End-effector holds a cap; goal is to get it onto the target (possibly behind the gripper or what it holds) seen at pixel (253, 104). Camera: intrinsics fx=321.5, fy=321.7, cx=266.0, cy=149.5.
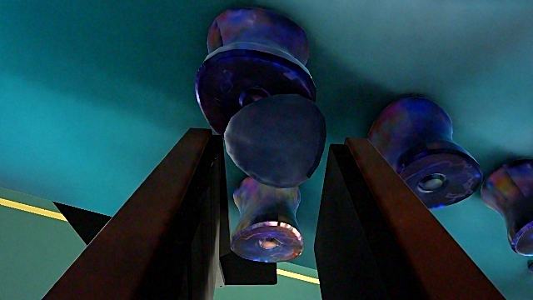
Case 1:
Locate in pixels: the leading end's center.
[277, 140]

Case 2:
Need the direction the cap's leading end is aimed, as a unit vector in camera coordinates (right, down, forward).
[0.01, -0.38, 0.92]

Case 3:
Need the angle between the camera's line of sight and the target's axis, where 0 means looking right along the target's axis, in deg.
36 degrees

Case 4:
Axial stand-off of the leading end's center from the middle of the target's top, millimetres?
3.4 mm

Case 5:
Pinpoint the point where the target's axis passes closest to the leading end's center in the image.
[252, 115]

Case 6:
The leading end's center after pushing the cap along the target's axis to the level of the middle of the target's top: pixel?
[277, 129]

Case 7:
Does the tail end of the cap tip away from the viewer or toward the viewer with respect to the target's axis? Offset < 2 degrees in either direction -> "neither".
toward

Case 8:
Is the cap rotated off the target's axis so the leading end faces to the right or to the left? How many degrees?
0 degrees

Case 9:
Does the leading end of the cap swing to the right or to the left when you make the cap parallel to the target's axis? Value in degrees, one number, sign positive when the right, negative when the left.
0

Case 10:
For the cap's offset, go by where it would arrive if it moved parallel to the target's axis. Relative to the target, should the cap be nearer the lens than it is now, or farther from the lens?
Nearer

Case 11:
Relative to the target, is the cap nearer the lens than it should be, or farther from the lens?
Farther

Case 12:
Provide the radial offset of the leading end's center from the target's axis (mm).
7.9 mm
